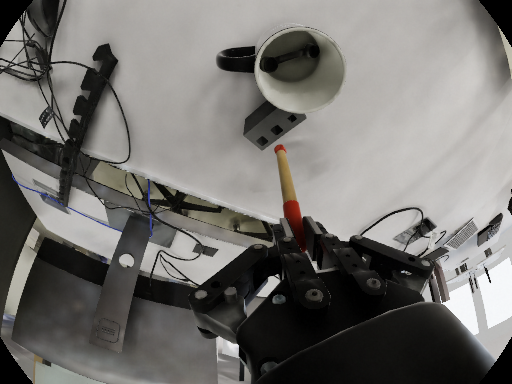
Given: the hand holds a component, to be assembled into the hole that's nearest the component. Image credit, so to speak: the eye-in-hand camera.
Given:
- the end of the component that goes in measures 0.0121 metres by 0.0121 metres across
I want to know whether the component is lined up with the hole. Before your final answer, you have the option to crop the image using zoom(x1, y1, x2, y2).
zoom(240, 110, 340, 210)
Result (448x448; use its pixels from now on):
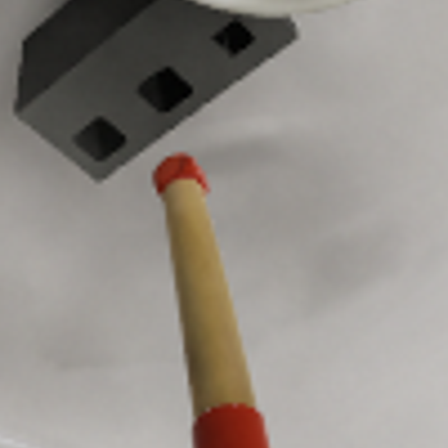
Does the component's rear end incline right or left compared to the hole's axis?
Right
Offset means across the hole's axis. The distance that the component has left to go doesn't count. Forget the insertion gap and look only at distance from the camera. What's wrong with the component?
Too far from the camera.
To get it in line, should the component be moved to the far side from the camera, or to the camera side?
To the camera side, 7.7 mm.
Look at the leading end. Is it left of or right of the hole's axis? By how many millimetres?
Right, 1.0 mm
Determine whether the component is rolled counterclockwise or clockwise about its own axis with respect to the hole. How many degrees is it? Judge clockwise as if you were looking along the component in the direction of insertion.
Hard to tell from this view: somewhere between 32° clockwise and 2° clockwise. I'd look again from closer, or from another side.
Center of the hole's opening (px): (164, 90)
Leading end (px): (177, 167)
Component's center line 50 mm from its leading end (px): (204, 298)
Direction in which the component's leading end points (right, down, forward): [-0.04, -0.76, 0.64]
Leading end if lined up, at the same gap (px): (171, 145)
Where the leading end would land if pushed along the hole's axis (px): (171, 111)
